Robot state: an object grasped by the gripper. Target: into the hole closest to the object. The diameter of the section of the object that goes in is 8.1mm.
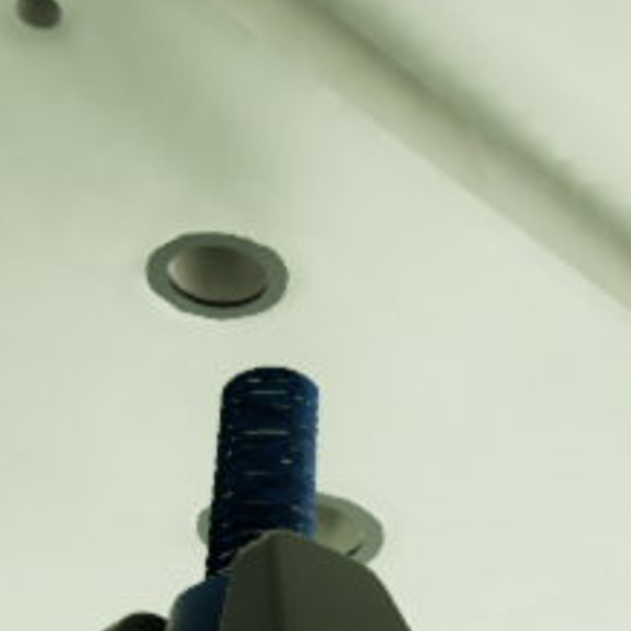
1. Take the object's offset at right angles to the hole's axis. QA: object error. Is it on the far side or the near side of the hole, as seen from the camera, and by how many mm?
Near side, 2.0 mm
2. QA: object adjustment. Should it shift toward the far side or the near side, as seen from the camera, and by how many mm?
Far side, 2.0 mm
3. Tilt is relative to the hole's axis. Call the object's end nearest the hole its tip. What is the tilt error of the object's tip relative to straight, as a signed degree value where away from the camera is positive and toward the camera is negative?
+3°
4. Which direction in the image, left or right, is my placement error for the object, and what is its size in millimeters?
Right, 5.7 mm
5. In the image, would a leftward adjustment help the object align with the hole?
Yes
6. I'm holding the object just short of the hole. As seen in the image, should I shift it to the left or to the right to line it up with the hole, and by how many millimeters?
To the left, 5.7 mm
